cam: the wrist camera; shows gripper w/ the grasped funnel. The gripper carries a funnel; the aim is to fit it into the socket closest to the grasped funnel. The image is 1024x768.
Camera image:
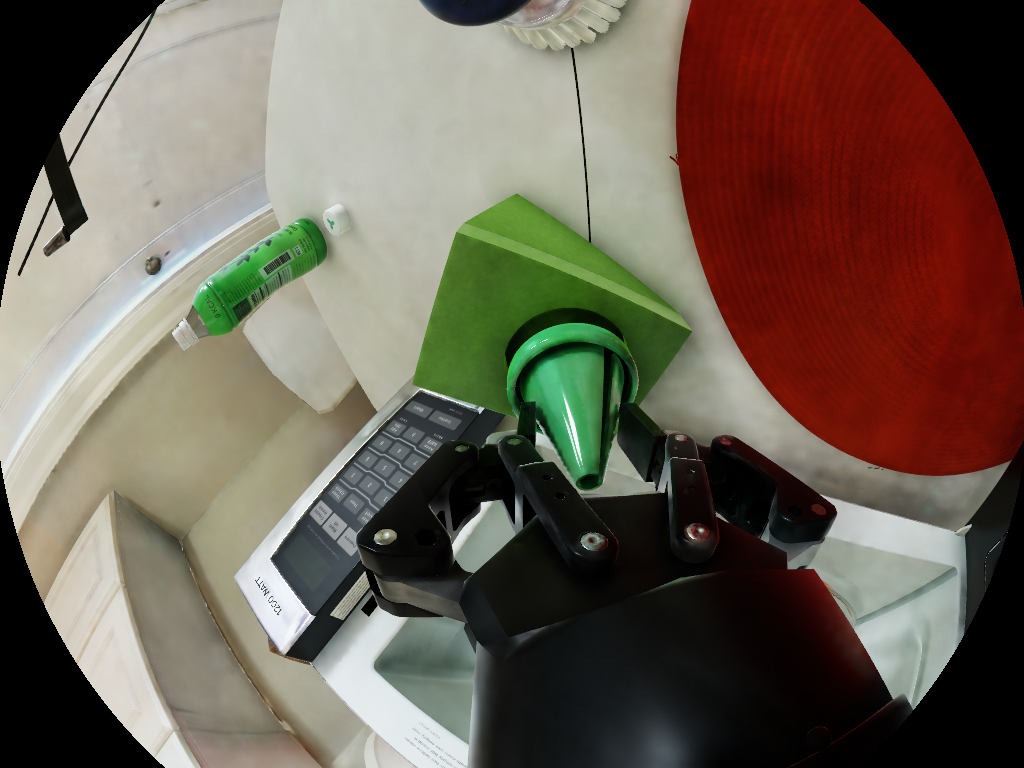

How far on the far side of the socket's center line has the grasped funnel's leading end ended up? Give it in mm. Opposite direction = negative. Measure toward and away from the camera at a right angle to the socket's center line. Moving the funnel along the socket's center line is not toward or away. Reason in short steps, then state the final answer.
Leading end at [571, 380], socket at [567, 365]
Gap along the axis ≈ 10.6 mm
Pushed straight in, it lands at [570, 369]
Its miss has a component of 4.6 px to the far side
Scale that way ≈ 1.46 px/mm
Offset = 4.6 / 1.46 = 3.2 mm
Answer: 3.2
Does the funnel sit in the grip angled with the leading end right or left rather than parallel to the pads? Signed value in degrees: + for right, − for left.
0
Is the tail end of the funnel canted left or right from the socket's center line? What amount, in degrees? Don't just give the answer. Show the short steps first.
Leading end at [571, 380]
50 mm back along its center line: [583, 448]
If it were straight, that would be at [581, 449]
The difference has a component of 2.3 px right
At about 2.29 px/mm, that's 2.3 / 2.29 = 1.0 mm
Its tail end leans asin(1.0 / 50) = 1° that way, so its leading end points left
Answer: 1° right
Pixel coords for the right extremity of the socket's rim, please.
[628, 355]
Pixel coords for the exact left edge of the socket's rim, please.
[505, 374]
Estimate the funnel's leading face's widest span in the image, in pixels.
128
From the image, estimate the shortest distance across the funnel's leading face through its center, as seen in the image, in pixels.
103
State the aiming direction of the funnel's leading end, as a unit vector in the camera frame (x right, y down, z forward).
[0.02, -0.59, 0.80]
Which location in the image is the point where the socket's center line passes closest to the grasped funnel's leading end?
[568, 376]
